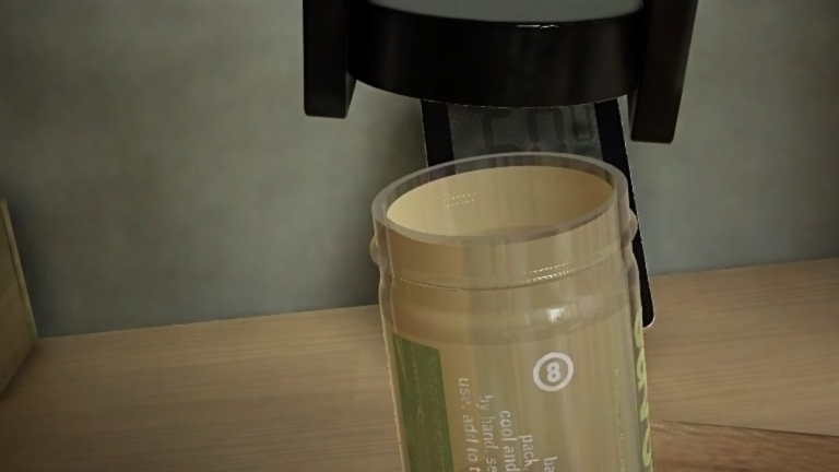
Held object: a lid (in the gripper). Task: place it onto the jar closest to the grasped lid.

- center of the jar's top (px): (498, 192)
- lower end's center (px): (493, 69)
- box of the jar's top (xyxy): [370, 151, 627, 240]
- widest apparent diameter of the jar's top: 258 px
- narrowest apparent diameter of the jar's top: 85 px
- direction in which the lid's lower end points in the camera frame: [-0.04, 0.94, 0.35]
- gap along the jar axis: 23.3 mm
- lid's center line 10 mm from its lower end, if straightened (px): (487, 10)
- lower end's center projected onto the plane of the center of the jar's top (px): (506, 198)
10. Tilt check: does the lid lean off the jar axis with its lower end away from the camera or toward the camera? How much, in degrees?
0.6 degrees toward
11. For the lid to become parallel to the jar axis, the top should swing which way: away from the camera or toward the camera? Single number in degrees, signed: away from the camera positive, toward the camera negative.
-0.6
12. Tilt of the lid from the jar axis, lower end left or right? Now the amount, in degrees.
8.8 degrees left
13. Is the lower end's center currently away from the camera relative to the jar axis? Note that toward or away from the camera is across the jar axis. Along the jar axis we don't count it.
no
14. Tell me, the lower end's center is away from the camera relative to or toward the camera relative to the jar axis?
toward
